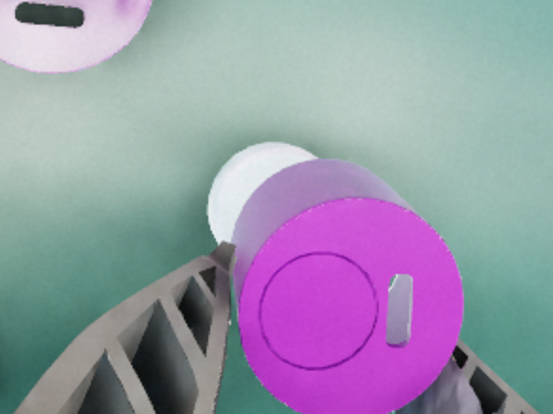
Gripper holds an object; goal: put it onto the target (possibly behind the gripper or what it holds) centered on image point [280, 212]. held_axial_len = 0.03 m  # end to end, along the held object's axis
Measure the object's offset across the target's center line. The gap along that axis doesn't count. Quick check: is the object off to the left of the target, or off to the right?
It's off to the right.
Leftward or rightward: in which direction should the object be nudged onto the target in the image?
Leftward
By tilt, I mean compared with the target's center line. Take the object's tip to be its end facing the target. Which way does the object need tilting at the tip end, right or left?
Left
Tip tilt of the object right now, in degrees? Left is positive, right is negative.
-7.9°
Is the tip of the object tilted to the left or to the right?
The tip is tilted to the right.
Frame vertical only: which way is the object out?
Toward the bottom
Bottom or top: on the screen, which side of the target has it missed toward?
bottom
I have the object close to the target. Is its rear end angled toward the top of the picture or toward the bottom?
Bottom
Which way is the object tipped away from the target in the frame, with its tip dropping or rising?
rising
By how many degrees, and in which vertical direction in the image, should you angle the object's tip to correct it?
1.8° down
